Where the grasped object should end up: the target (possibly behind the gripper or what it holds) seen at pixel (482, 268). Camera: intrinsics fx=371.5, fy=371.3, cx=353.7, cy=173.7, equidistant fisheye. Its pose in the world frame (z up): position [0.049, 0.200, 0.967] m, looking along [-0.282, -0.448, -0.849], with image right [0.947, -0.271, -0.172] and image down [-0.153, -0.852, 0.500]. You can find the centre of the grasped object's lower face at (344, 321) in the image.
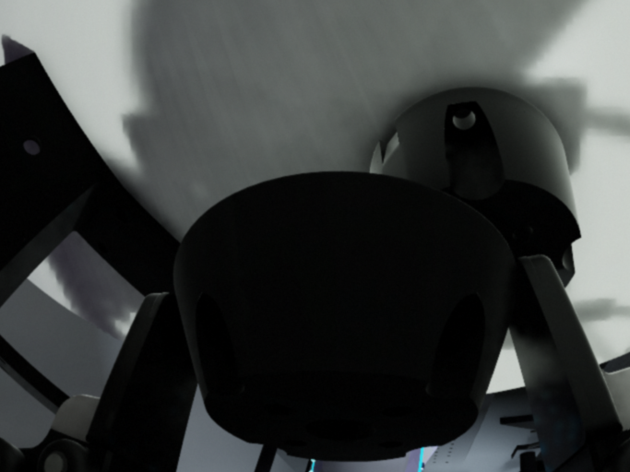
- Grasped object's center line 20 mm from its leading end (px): (341, 408)
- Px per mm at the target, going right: 4.2
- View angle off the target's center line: 45.1°
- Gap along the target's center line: 15 mm
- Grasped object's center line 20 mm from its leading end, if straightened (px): (323, 405)
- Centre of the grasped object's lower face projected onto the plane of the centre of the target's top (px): (356, 272)

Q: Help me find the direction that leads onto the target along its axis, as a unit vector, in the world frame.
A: [0.00, 0.00, -1.00]

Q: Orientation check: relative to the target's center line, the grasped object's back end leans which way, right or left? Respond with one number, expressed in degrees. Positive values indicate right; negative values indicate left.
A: 9.1

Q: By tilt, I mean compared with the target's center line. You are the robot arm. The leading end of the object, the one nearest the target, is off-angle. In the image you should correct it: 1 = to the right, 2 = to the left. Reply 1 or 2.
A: 1

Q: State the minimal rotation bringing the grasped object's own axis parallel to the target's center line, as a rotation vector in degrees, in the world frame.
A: [-3, -9, 0]

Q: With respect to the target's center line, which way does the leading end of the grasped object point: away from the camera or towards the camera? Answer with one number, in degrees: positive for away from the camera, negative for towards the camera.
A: -1.5

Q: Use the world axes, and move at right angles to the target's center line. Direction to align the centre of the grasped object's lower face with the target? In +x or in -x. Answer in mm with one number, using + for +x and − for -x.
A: 30

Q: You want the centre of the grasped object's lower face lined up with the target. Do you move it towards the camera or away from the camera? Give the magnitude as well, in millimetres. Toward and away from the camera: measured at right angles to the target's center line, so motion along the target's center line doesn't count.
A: Towards, 3 mm

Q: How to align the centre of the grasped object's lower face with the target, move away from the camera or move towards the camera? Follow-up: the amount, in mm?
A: Towards, 3 mm

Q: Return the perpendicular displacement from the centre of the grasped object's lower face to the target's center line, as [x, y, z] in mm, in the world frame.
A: [29.5, -3.1, 0.0]
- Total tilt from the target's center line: 9.2°
